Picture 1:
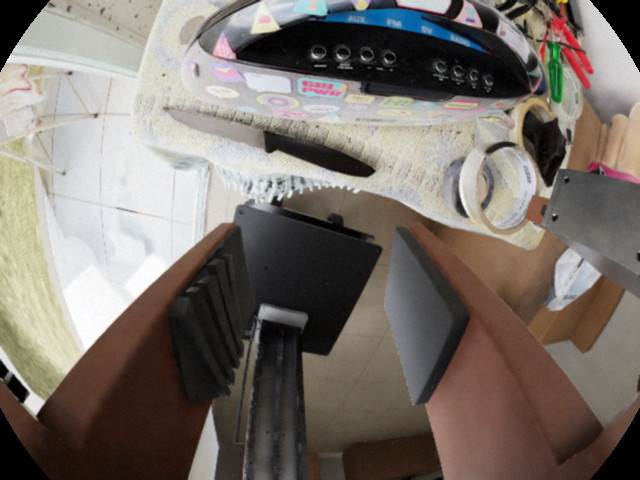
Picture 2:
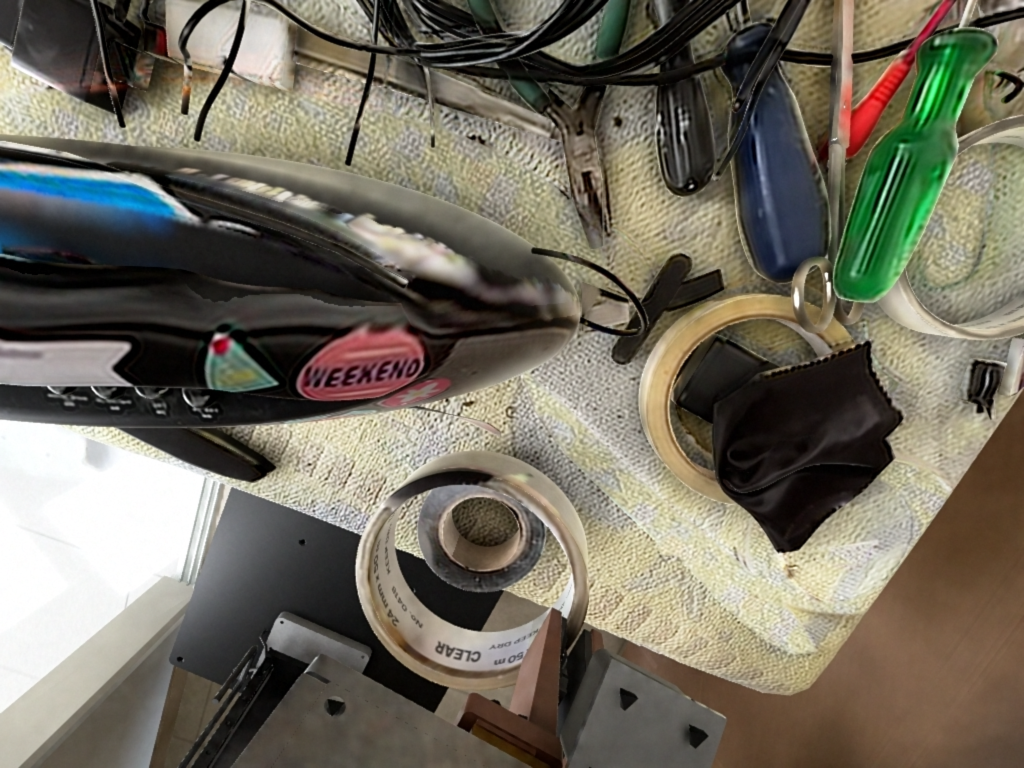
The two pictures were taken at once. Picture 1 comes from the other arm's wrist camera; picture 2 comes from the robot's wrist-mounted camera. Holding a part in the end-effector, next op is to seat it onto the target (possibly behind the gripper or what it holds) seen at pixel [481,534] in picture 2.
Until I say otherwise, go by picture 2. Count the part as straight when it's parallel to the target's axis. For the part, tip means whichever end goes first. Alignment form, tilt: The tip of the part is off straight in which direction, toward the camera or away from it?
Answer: The tip is off straight by 5.1° away from the camera.
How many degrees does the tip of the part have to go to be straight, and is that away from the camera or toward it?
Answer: 5.1°, toward the camera
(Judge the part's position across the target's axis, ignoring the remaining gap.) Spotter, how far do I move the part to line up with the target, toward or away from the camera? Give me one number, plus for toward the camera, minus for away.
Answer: -12.6 mm
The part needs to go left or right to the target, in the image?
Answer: Left
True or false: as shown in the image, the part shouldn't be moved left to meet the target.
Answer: False
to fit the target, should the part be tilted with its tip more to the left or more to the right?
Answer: left
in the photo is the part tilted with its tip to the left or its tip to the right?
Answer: right
